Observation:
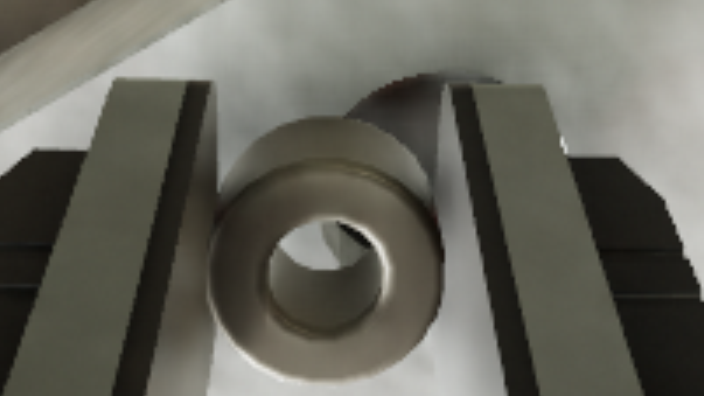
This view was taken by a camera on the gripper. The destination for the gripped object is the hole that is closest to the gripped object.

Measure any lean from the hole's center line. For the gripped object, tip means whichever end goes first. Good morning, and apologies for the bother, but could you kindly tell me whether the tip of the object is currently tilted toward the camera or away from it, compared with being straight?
Away
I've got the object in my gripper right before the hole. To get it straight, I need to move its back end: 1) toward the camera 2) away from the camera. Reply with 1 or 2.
2
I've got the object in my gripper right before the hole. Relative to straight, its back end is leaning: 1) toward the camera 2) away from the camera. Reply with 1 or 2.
1
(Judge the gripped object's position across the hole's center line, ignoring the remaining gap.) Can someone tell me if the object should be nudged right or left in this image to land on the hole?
It should be nudged right.
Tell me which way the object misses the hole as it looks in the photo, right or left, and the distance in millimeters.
Left, 9.3 millimeters
